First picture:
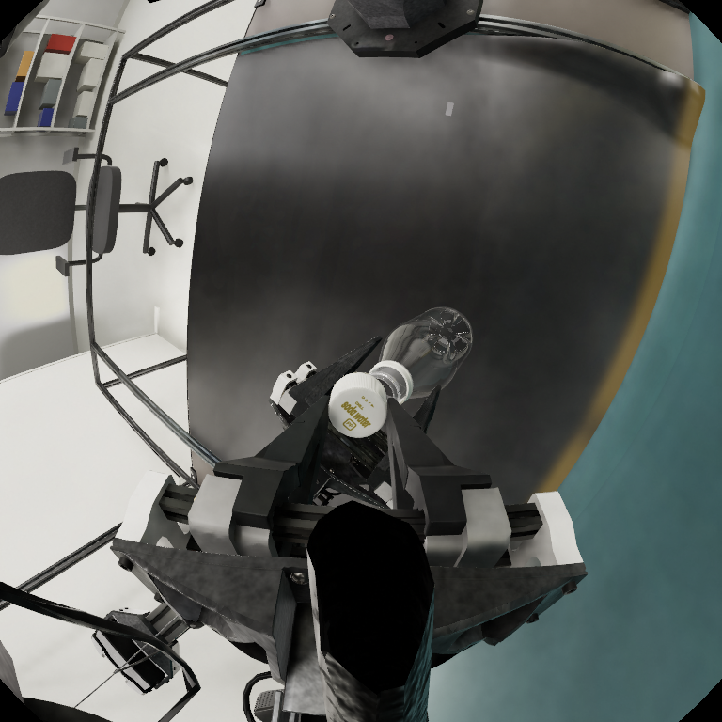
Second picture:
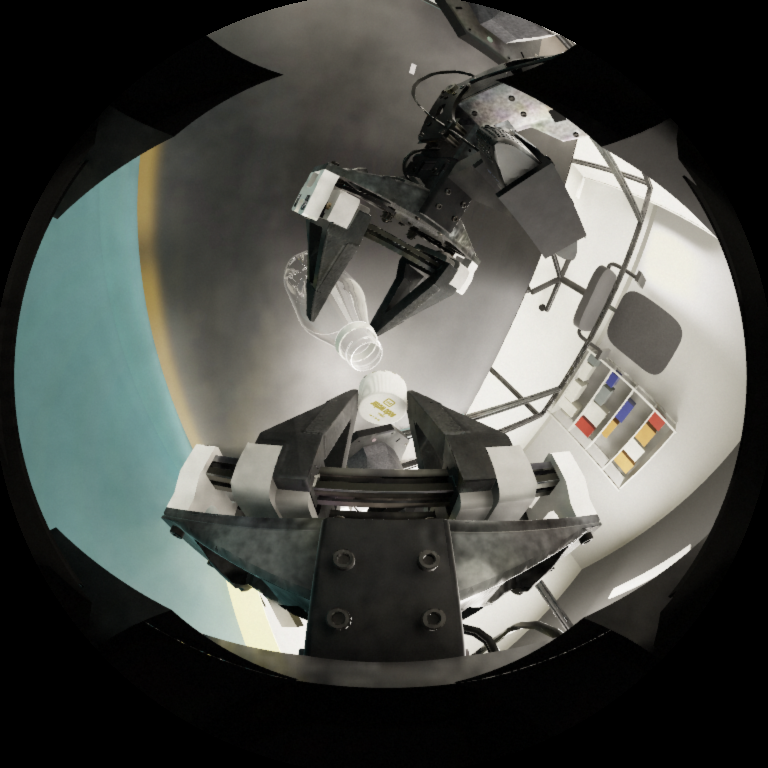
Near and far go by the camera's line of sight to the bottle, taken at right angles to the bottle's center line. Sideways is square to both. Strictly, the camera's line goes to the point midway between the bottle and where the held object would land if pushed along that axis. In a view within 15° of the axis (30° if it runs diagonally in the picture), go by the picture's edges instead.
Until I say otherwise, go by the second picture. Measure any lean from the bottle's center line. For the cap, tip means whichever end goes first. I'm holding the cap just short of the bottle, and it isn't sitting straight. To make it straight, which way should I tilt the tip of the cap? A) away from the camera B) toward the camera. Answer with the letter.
B
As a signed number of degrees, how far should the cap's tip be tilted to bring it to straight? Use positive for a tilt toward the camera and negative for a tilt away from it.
+12.1°
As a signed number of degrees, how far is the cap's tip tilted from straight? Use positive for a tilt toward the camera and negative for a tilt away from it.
-12.1°
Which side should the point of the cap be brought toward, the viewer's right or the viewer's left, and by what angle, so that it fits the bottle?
The viewer's left, 23.0°
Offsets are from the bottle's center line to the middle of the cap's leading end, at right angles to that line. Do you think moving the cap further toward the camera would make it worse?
No
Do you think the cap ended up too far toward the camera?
No
